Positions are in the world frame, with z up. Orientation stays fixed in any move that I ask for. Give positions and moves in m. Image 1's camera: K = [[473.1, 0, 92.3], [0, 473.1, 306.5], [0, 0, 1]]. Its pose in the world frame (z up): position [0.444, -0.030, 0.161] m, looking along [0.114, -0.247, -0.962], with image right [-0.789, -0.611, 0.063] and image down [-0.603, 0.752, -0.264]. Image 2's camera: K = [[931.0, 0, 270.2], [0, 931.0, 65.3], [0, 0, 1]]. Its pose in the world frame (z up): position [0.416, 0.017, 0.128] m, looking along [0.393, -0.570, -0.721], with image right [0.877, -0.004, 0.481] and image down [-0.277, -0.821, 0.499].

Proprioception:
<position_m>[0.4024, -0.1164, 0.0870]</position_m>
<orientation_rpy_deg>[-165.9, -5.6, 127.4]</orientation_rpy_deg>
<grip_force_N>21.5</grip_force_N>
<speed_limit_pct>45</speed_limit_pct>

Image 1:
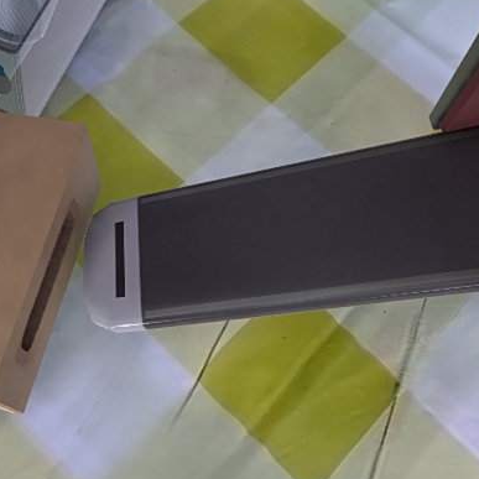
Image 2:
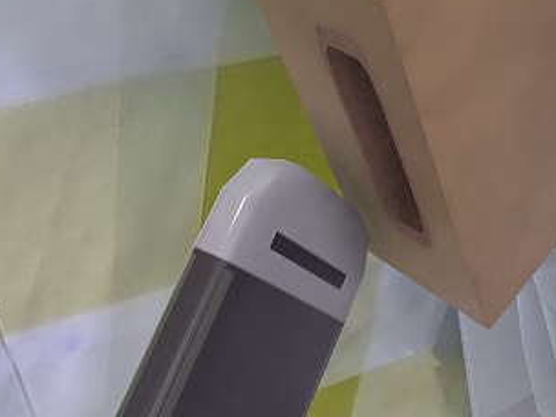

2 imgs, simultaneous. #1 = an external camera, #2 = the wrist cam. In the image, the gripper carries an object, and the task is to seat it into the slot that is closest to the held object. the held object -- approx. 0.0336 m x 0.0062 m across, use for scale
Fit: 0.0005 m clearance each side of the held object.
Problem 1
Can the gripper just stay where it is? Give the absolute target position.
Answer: [0.4024, -0.1164, 0.0870]
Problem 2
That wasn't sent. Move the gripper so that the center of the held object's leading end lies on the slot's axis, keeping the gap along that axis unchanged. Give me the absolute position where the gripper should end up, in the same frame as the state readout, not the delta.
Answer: [0.4016, -0.1091, 0.0944]
